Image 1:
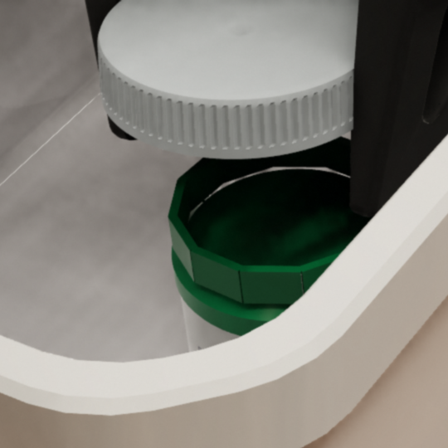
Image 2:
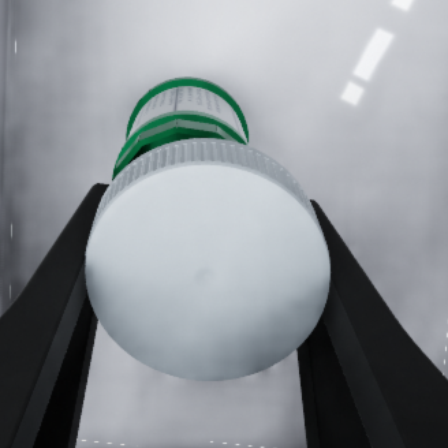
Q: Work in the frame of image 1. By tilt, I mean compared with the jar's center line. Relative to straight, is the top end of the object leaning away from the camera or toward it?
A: It leans 5 degrees away from the camera.
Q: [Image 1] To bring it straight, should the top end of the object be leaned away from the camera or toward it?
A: Lean it 5 degrees toward the camera.
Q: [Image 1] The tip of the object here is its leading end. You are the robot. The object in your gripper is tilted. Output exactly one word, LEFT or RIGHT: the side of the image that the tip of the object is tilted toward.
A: LEFT
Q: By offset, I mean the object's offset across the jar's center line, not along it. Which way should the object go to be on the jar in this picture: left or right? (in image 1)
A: right
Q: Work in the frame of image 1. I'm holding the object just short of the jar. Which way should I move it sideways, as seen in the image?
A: Right.
